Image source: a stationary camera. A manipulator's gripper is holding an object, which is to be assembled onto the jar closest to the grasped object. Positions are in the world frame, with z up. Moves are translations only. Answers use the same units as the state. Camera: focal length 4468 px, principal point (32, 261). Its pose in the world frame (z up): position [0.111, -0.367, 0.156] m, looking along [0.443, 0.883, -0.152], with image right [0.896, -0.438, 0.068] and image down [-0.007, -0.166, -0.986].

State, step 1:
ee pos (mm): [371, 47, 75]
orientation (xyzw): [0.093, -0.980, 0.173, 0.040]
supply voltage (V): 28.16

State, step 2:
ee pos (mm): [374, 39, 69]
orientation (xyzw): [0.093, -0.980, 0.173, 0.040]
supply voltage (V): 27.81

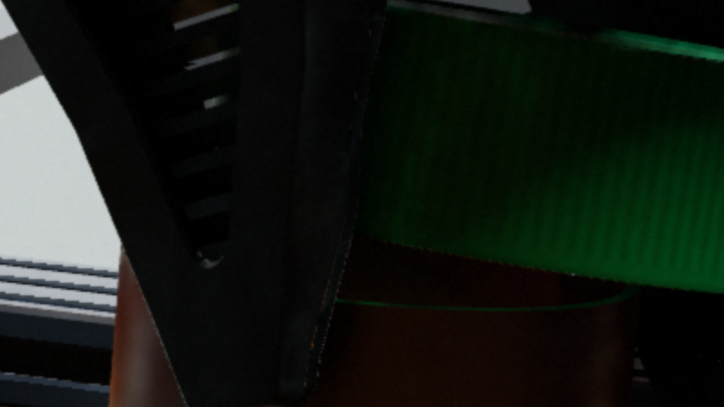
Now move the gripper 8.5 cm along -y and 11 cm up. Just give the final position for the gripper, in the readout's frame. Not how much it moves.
[374, -46, 179]
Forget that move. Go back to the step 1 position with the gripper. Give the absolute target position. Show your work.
Now at [374, 39, 69]
Move by [-3, 8, 6]
x: 374 - 3 = 371
y: 39 + 8 = 47
z: 69 + 6 = 75
Answer: [371, 47, 75]
